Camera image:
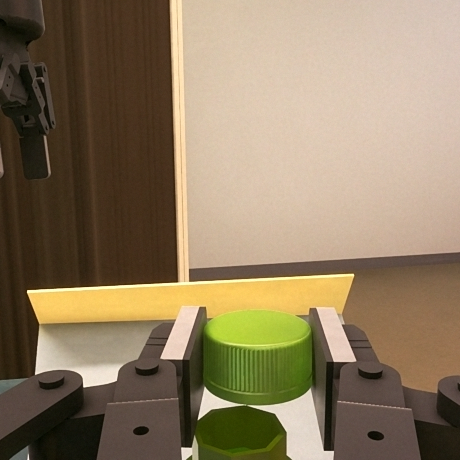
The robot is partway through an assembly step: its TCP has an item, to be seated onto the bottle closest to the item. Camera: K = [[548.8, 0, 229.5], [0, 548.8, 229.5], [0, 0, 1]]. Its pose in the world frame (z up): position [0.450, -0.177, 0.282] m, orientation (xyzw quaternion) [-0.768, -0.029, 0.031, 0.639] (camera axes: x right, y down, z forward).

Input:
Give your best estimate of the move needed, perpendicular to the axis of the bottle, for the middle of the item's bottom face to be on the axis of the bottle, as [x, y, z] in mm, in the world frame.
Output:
[-4.5, -12.4, 0.0]
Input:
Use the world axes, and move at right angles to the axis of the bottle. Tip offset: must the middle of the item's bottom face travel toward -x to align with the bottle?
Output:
Yes
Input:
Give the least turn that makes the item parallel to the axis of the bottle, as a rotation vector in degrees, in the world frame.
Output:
[0, 0, 0]
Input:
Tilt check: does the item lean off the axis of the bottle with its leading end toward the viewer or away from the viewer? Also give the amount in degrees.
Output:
0°
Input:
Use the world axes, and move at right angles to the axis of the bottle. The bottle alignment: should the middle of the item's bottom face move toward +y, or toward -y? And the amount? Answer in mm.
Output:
-y, 12.4 mm
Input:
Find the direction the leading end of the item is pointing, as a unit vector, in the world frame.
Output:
[0.00, -0.01, -1.00]
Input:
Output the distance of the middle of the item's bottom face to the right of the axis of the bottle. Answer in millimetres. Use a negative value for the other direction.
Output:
5.2
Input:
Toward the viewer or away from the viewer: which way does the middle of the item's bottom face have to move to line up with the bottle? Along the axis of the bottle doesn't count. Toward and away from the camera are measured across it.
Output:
Toward
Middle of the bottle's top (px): (238, 428)
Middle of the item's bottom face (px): (257, 379)
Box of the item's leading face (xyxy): [203, 357, 312, 405]
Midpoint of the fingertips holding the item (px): (257, 348)
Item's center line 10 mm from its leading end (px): (257, 345)
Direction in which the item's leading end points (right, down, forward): [0.01, 0.98, 0.18]
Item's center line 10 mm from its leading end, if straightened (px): (257, 345)
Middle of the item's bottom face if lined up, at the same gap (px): (238, 400)
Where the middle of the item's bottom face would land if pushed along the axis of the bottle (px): (257, 405)
